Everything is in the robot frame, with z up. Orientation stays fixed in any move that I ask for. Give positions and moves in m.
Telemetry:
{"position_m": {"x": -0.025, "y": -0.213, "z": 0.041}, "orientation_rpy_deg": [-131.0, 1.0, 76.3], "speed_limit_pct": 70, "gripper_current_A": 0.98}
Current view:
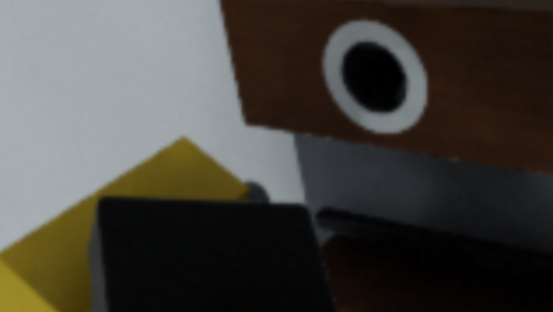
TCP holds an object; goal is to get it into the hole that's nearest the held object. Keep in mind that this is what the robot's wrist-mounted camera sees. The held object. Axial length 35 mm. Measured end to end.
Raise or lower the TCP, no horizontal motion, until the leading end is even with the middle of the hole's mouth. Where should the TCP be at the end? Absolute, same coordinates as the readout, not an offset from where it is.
{"x": -0.025, "y": -0.213, "z": 0.024}
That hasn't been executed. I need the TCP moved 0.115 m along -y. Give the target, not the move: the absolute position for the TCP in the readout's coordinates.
{"x": -0.025, "y": -0.328, "z": 0.041}
